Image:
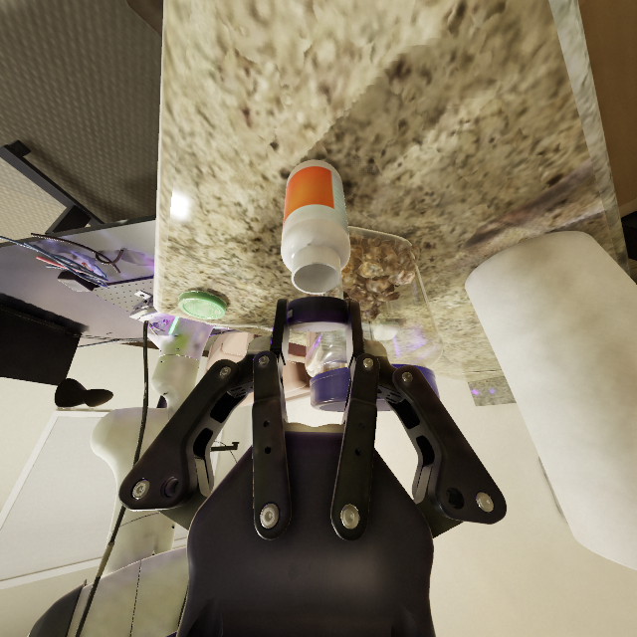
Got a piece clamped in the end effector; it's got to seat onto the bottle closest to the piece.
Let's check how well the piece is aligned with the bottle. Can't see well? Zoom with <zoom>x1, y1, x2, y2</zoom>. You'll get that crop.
<zoom>250, 230, 370, 350</zoom>
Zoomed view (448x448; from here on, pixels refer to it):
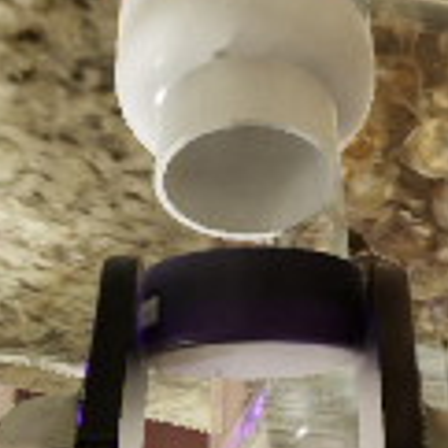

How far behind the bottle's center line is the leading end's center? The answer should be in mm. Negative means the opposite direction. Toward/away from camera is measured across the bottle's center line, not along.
+5

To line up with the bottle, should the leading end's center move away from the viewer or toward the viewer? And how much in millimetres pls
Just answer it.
5 mm toward

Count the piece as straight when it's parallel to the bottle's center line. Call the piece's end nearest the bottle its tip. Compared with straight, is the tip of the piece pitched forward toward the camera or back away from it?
The tip is pitched forward toward the camera.

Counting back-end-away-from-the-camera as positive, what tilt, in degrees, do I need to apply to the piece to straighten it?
-16 degrees
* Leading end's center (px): [250, 280]
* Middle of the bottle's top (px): [248, 185]
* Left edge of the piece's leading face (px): [138, 282]
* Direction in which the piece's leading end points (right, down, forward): [-0.02, -0.98, 0.22]
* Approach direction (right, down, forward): [-0.02, -0.88, 0.48]
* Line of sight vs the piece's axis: 74°
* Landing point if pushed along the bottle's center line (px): [249, 203]
